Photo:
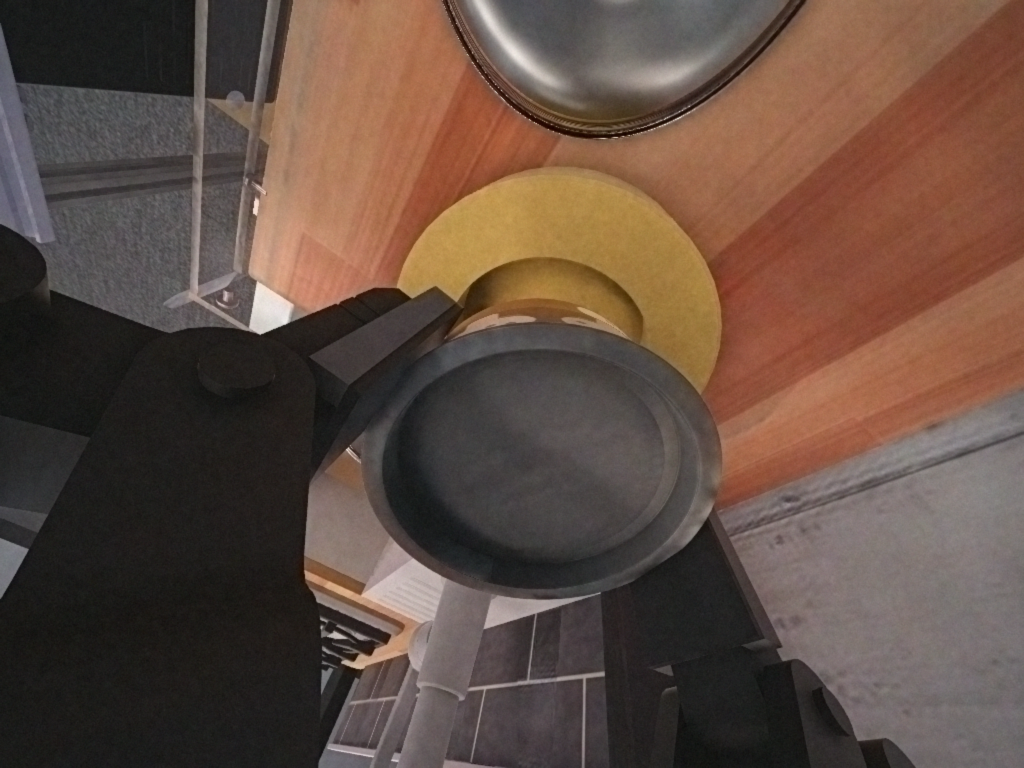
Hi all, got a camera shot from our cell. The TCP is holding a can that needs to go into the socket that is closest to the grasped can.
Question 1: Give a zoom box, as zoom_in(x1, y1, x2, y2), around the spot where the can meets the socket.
zoom_in(340, 160, 720, 540)
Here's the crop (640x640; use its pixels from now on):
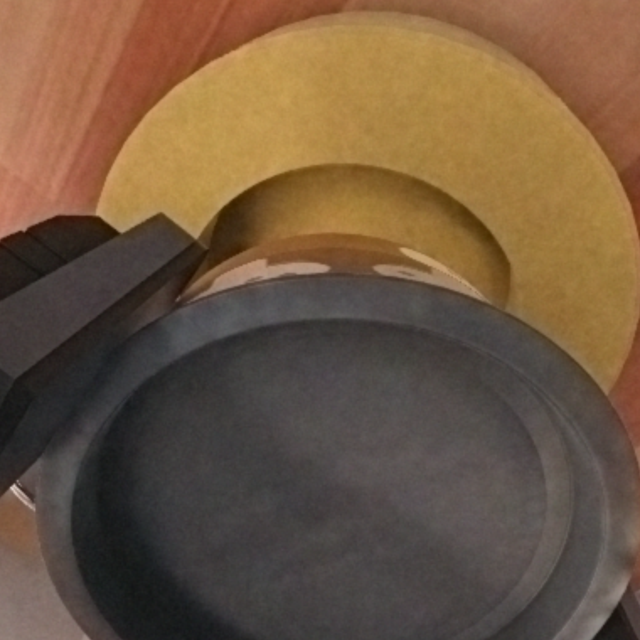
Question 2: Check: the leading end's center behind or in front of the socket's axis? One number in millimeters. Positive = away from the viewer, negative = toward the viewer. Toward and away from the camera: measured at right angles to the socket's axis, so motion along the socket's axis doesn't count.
1
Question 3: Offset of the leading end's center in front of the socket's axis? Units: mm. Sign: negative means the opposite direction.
-1
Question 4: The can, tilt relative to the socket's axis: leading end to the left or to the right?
Left
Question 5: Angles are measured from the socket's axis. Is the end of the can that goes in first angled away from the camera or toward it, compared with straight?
away
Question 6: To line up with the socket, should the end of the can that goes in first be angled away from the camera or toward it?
toward
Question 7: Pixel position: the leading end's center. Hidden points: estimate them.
(327, 422)
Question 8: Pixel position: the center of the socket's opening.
(341, 336)
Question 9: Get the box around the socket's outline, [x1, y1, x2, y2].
[180, 163, 520, 457]
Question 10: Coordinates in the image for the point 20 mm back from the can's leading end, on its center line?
(329, 503)
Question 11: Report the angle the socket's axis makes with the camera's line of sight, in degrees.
33.2
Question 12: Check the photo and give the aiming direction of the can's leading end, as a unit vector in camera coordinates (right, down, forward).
[0.05, -0.45, 0.89]
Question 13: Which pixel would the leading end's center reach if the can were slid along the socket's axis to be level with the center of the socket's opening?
(344, 340)
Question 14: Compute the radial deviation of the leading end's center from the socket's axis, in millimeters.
1
